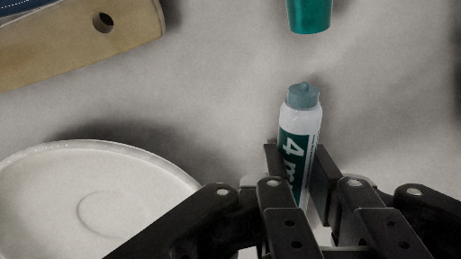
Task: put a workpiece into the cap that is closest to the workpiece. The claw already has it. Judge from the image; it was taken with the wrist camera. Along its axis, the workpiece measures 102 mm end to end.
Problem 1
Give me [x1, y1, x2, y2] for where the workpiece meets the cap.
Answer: [200, 0, 380, 180]
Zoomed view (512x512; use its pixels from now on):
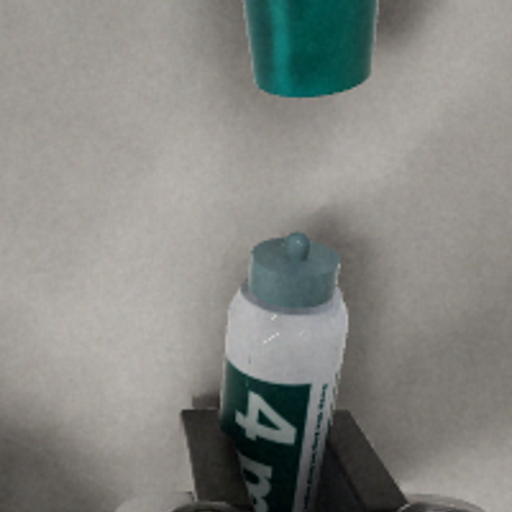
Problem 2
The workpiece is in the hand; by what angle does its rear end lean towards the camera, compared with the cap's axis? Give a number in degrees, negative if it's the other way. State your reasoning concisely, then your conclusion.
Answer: Leading end at (298, 232)
50 mm back along its center line: (263, 506)
If it were straight, that would be at (307, 493)
The difference has a component of 16.5 px closer to the camera
At about 4.13 px/mm, that's 16.5 / 4.13 = 4.0 mm
Its rear end leans asin(4.0 / 50) = 5° that way, so its leading end points farther from the camera
Answer: 5
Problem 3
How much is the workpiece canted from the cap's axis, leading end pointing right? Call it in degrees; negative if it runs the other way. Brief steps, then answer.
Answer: Leading end at (298, 232)
50 mm back along its center line: (263, 506)
If it were straight, that would be at (307, 493)
The difference has a component of 44.1 px left
At about 6.06 px/mm, that's 44.1 / 6.06 = 7.3 mm
Its rear end leans asin(7.3 / 50) = 8° that way, so its leading end points right
Answer: 8
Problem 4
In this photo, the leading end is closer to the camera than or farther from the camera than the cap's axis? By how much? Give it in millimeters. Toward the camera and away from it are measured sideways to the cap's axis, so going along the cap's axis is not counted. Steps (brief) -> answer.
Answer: Leading end at (298, 232), cap at (312, 75)
Gap along the axis ≈ 22.6 mm
Pushed straight in, it lands at (293, 76)
Its miss has a component of 0.7 px farther from the camera
Scale that way ≈ 2.85 px/mm
Offset = 0.7 / 2.85 = 0.2 mm
Answer: farther, 0.2 mm
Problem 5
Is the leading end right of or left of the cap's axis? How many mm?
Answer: left, 2.4 mm
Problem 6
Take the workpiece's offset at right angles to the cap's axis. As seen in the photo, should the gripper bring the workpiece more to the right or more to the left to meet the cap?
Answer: It should bring it more to the right.
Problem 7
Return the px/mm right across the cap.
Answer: 8.1
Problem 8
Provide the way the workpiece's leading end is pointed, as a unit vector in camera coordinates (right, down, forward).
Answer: [0.01, -0.85, -0.53]
